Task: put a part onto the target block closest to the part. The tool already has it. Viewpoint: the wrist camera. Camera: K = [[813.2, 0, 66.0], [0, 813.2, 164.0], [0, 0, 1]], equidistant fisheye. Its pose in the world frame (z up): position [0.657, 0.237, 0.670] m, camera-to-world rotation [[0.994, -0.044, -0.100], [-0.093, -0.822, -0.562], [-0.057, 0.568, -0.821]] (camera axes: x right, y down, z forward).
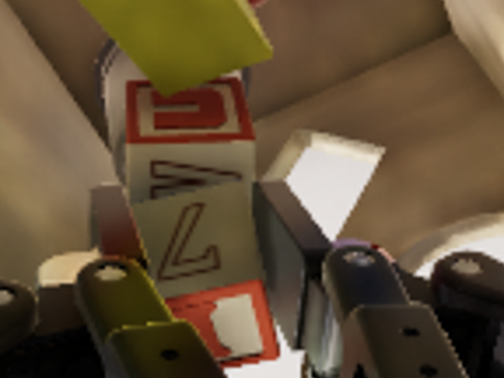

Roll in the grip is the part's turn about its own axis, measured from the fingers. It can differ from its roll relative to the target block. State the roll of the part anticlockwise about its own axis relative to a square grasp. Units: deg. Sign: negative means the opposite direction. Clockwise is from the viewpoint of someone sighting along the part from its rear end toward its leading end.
18.5
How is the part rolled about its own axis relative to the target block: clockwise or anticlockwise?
anticlockwise
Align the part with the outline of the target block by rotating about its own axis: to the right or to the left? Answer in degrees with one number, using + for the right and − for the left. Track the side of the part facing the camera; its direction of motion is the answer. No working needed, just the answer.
13.8
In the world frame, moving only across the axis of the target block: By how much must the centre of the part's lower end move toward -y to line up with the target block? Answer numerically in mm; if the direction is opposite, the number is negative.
-10
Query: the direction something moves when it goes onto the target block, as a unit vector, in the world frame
[0.00, 0.00, -1.00]
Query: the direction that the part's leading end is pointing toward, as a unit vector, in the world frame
[-0.02, 0.12, -0.99]
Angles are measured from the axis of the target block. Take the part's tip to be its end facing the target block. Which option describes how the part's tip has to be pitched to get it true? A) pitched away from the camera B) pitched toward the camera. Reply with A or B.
A
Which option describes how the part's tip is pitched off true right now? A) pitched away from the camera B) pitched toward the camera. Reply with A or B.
B
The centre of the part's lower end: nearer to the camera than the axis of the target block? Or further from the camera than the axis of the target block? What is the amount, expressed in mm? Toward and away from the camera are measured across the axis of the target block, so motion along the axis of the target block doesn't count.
10 mm further
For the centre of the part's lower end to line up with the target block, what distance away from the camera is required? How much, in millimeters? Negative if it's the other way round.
-10
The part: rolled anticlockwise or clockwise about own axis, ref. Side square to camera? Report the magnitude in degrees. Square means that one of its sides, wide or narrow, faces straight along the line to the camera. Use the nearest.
7.4° anticlockwise
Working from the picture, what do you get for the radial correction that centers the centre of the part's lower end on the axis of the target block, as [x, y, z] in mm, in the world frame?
[-0.5, 9.8, 0.0]
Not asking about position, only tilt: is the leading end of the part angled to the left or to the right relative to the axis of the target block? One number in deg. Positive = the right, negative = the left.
-0.7
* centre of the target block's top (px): (191, 195)
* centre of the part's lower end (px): (193, 235)
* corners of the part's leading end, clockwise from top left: (116, 205), (244, 176), (264, 261), (148, 286)
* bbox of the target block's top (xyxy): [124, 138, 257, 246]
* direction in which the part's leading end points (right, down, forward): [0.02, -0.66, 0.75]
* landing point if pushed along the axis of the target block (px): (193, 227)
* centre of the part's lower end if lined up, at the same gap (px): (192, 202)
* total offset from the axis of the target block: 10 mm
